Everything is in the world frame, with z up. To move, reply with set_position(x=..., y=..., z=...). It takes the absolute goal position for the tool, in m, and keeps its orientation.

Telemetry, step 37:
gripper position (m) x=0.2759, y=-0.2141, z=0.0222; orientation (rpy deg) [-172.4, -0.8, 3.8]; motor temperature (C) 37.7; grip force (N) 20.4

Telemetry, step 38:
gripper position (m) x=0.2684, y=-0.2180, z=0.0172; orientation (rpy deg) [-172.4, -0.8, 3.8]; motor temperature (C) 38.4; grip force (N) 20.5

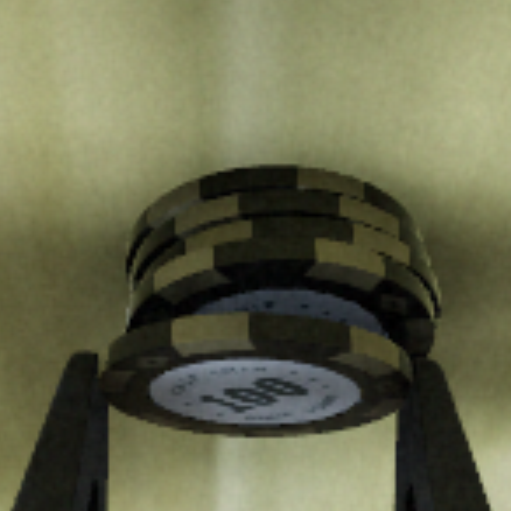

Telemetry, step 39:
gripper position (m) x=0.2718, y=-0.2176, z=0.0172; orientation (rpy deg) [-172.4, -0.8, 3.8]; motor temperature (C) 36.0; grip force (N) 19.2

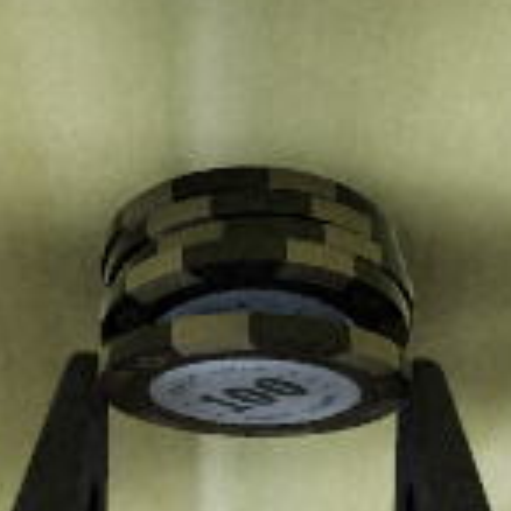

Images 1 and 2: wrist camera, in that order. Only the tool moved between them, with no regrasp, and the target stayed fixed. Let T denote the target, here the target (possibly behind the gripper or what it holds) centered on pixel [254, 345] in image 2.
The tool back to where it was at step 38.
set_position(x=0.2684, y=-0.2180, z=0.0172)
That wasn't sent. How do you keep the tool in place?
set_position(x=0.2718, y=-0.2176, z=0.0172)
